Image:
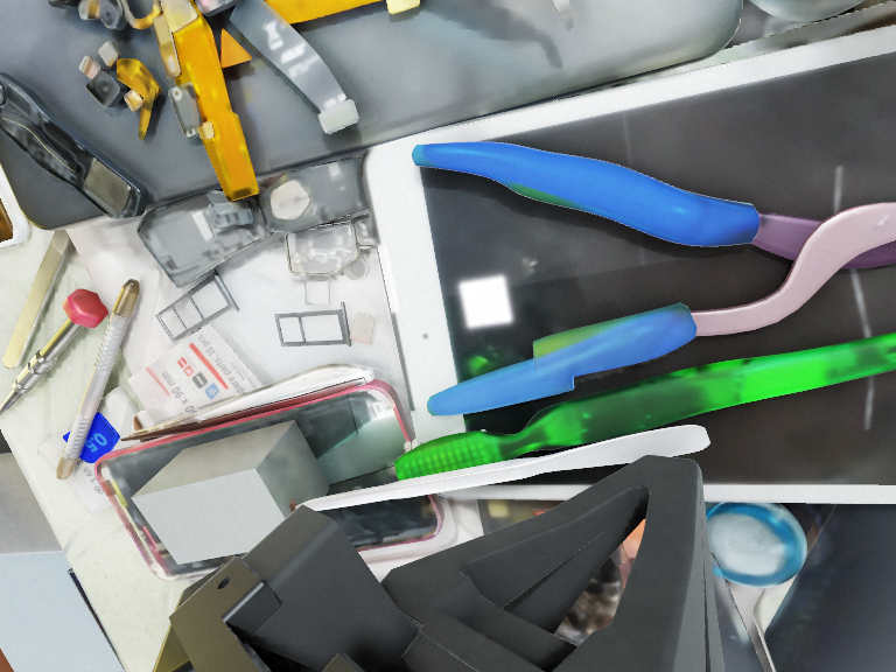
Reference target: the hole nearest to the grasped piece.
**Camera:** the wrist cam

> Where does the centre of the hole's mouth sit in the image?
(295, 509)
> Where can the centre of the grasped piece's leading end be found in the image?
(295, 508)
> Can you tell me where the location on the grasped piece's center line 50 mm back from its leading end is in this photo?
(396, 490)
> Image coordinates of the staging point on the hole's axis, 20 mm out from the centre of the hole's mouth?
(338, 500)
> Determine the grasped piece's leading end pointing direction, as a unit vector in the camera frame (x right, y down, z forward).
[-0.84, 0.28, 0.46]
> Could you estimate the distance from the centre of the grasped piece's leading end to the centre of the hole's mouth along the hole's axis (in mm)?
2 mm
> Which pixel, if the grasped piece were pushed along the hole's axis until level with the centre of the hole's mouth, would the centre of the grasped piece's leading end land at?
(291, 509)
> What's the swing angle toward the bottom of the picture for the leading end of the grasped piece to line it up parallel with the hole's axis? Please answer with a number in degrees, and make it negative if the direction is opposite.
1
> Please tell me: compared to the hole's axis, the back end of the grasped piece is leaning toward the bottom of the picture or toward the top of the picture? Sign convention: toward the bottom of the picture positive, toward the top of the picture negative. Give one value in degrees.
1
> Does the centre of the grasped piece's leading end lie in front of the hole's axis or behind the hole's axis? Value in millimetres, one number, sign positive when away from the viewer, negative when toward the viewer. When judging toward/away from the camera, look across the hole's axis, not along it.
-3
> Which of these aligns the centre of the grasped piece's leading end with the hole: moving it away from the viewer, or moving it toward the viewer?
Away
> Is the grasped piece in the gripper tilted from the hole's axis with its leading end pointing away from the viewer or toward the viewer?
Away
